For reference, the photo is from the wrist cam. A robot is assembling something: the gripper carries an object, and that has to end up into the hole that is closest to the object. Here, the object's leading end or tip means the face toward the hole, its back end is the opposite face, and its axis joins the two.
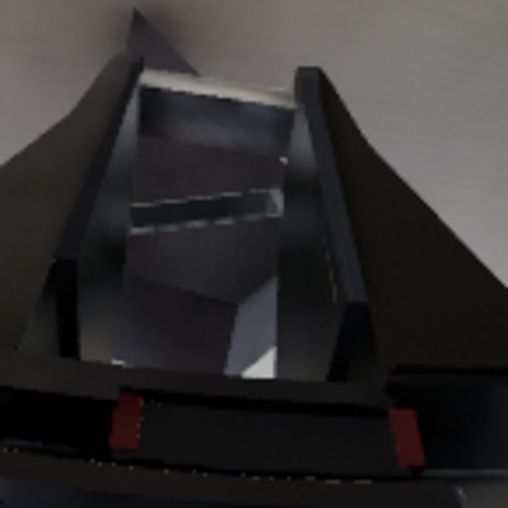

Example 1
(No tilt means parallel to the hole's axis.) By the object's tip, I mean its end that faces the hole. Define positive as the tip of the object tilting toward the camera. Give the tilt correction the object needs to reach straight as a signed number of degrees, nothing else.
-7

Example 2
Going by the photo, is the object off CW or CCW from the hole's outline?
It's off 22° CW.

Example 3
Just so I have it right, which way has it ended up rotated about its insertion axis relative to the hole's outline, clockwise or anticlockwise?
Clockwise

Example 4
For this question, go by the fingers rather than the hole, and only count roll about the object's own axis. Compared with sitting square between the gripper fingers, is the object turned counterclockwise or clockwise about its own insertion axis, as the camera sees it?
Clockwise

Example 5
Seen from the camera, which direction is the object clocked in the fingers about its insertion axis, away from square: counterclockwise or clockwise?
clockwise
